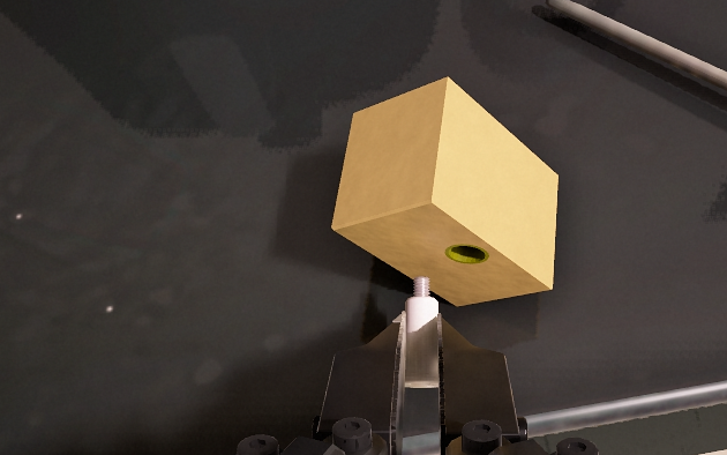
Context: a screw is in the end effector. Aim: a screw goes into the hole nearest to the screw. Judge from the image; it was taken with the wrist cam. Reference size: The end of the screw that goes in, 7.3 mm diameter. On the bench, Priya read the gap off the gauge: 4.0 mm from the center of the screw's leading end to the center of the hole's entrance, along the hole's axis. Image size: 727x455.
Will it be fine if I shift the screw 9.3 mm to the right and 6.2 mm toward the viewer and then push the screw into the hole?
No. Swing the screw's tail end 7° to the left and 11° toward the viewer, pivoting on its leading end. Then make that move, and slide it straight in.
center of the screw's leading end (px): [421, 277]
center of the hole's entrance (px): [466, 254]
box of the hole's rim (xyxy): [448, 245, 485, 262]
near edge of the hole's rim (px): [468, 246]
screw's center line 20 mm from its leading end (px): [421, 368]
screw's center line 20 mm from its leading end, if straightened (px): [410, 363]
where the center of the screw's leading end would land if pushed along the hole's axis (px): [423, 260]
